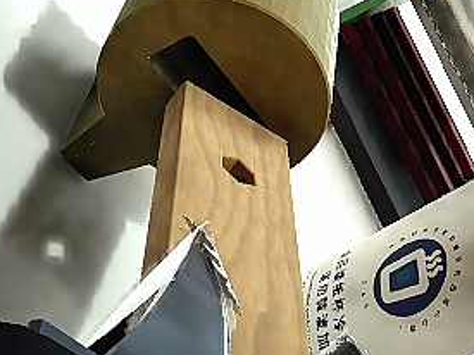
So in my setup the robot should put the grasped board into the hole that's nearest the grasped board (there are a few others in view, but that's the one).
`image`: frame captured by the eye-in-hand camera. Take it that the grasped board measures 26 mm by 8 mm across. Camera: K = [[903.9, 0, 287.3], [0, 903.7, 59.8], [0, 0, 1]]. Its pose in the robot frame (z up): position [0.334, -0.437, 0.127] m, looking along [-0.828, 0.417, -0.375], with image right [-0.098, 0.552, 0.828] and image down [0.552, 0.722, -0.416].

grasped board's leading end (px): (227, 124)
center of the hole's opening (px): (212, 98)
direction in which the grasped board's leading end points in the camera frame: [-0.06, -0.41, 0.91]
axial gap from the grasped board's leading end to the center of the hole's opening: 1.5 mm
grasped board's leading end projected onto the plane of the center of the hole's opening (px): (228, 119)
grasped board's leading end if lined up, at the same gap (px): (210, 102)
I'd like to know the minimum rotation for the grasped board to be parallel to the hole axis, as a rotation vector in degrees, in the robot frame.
[0, 13, 3]
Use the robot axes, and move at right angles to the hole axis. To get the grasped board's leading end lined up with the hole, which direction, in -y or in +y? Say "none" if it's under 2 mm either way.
-y
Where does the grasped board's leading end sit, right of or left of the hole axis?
right
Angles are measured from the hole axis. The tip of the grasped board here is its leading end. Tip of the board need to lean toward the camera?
Yes
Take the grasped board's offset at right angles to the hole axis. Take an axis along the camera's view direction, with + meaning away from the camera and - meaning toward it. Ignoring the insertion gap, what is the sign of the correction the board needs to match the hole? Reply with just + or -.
-
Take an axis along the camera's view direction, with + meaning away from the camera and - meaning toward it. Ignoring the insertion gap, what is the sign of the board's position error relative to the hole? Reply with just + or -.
+
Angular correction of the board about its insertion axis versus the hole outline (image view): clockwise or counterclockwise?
clockwise
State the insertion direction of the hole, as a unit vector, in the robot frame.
[-1.00, 0.00, 0.00]
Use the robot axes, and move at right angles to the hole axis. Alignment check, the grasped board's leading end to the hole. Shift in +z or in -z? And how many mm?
+z, 0.3 mm
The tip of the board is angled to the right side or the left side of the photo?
It is angled to the left side.
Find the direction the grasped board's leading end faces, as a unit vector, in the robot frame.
[-0.97, 0.05, -0.22]
